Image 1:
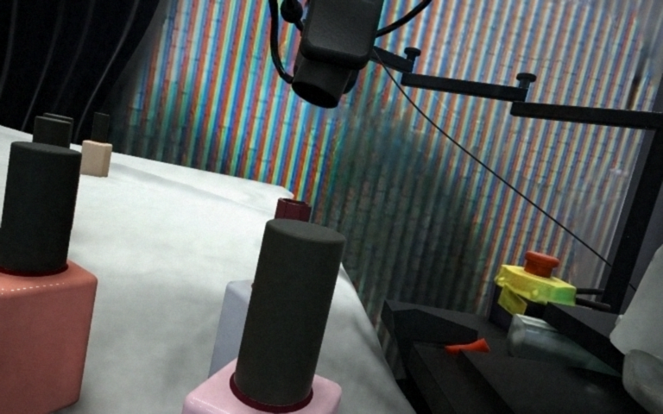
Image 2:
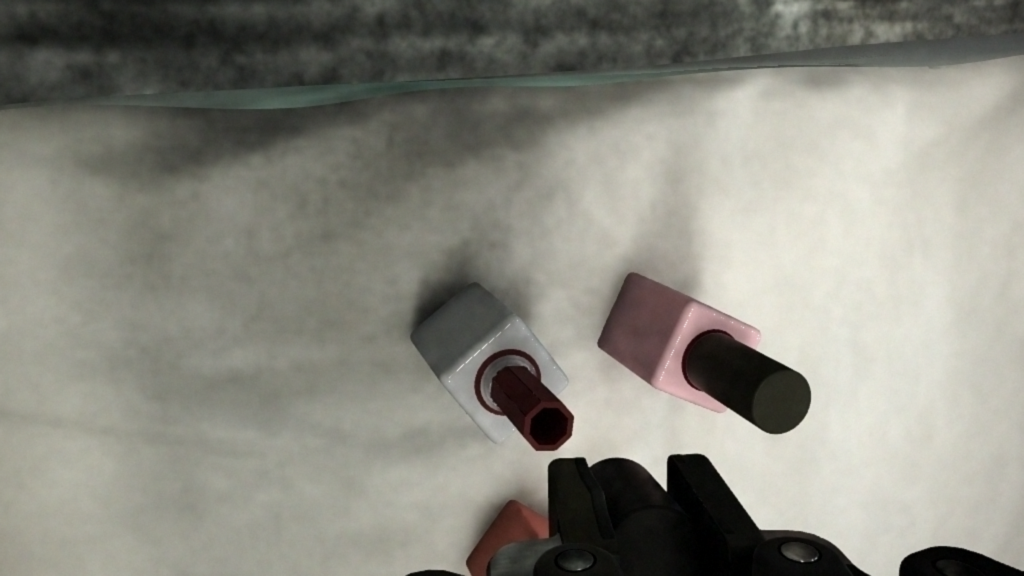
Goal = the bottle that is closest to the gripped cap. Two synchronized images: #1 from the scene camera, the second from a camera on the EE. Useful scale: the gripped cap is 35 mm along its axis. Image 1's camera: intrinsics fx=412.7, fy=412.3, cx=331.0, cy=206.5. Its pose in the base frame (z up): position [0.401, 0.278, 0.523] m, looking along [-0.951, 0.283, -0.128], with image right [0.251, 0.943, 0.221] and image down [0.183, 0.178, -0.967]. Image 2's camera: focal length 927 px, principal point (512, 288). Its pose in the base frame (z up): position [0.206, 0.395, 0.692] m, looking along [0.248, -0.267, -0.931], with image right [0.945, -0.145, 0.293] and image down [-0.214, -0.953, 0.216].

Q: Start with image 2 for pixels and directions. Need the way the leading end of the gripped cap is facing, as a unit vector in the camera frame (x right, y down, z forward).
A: [-0.06, -0.04, 1.00]

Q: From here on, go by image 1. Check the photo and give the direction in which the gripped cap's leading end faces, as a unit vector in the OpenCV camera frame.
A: [-0.37, 0.92, -0.13]

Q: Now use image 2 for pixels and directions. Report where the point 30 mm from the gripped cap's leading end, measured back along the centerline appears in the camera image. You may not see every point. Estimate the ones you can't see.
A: (648, 549)

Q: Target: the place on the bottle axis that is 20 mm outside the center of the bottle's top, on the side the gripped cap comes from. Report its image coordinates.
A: (580, 460)

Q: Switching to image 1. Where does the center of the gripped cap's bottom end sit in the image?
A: (314, 96)

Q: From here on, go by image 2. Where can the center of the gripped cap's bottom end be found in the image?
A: (615, 500)

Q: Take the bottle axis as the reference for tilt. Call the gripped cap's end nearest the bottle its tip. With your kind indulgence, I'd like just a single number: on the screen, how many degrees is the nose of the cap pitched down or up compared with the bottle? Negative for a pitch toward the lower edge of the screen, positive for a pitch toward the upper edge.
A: -11°

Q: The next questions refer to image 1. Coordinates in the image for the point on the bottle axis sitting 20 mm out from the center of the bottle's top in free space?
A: (308, 145)

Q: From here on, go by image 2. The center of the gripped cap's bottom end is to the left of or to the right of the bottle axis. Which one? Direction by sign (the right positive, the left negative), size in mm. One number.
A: +0.9

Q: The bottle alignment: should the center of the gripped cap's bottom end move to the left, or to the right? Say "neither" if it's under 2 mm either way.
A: neither

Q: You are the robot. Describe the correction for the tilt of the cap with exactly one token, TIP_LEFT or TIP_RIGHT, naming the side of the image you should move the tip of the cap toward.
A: TIP_LEFT

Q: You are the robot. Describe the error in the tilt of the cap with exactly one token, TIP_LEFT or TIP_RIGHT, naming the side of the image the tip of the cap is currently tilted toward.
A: TIP_RIGHT

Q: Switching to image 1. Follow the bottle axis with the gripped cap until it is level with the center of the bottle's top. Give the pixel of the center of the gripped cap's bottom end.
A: (291, 201)

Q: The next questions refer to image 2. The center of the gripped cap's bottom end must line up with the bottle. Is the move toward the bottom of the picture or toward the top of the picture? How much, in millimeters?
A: up, 1.5 mm

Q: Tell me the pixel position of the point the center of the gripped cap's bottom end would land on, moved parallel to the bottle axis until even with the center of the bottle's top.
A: (552, 432)

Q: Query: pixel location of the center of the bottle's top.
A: (548, 426)

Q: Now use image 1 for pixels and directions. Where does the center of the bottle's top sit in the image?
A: (295, 202)

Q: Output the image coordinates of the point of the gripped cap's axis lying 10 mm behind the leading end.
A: (325, 69)

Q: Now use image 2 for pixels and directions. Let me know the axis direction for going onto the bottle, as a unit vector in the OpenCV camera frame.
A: [-0.29, -0.22, 0.93]
